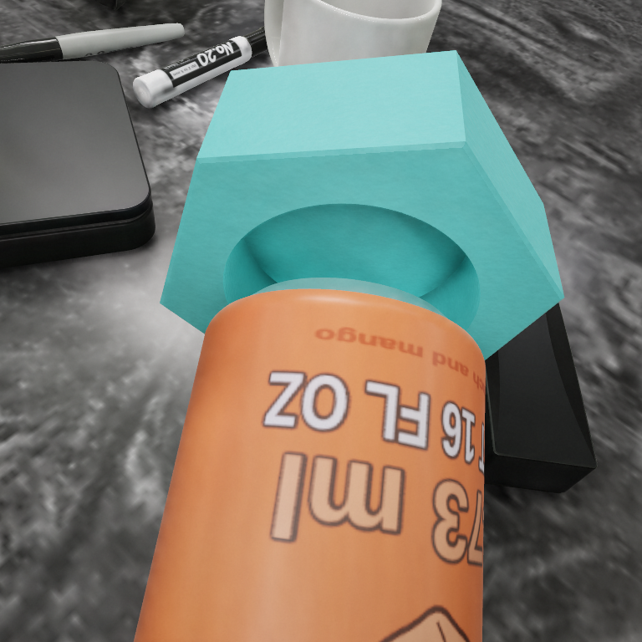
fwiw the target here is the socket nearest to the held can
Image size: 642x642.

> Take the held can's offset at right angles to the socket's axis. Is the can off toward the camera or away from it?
toward

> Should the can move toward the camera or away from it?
away

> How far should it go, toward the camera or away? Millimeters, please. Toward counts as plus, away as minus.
-3.5 mm

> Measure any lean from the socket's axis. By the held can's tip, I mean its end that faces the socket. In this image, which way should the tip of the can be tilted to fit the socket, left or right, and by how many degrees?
Left, 2 degrees

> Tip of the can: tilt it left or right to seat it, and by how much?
Left by 2°

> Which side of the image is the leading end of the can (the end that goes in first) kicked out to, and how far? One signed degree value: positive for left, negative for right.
-2°

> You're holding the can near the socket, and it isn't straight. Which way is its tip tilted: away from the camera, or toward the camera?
toward

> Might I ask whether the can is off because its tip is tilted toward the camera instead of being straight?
Yes

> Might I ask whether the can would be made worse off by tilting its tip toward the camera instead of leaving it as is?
Yes
